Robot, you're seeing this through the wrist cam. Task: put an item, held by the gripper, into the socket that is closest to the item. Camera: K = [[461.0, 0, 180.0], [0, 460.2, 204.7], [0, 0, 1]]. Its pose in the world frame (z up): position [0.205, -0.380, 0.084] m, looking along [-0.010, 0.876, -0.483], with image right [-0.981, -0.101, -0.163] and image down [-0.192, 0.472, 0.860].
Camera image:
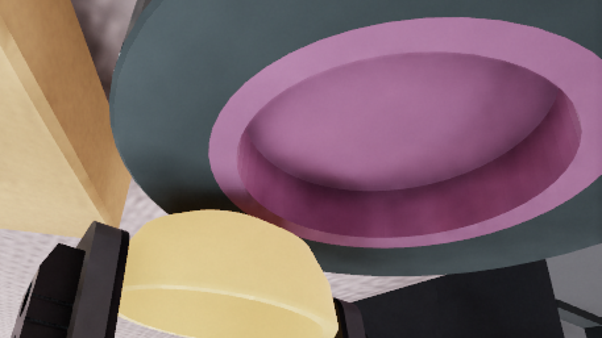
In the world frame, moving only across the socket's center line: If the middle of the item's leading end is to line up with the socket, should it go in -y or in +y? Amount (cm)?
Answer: -y, 3.2 cm
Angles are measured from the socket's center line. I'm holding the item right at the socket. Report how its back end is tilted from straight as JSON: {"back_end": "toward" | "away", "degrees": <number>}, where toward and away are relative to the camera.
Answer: {"back_end": "away", "degrees": 3}
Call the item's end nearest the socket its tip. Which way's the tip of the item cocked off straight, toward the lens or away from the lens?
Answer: Toward
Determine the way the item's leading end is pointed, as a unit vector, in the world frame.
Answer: [0.01, -0.06, -1.00]
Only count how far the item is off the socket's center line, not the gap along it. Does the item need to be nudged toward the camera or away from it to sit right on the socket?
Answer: Toward it
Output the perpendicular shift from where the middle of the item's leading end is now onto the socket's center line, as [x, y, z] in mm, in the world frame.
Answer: [-21.6, -32.1, 0.0]
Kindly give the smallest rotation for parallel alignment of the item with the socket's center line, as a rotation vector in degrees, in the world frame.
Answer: [3, 1, 0]
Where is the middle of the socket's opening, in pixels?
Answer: (385, 169)
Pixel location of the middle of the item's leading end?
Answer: (224, 235)
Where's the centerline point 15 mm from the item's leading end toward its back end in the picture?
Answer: (216, 299)
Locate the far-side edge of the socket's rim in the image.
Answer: (362, 237)
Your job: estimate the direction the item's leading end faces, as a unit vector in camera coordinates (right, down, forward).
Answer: [0.16, -0.89, 0.43]
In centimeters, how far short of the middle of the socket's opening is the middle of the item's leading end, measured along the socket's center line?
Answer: 0.2 cm
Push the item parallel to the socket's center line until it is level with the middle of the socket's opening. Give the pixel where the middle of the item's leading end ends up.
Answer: (225, 226)
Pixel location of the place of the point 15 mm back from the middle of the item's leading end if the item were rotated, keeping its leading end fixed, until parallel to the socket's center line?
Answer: (216, 298)
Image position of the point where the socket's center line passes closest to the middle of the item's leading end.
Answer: (386, 180)
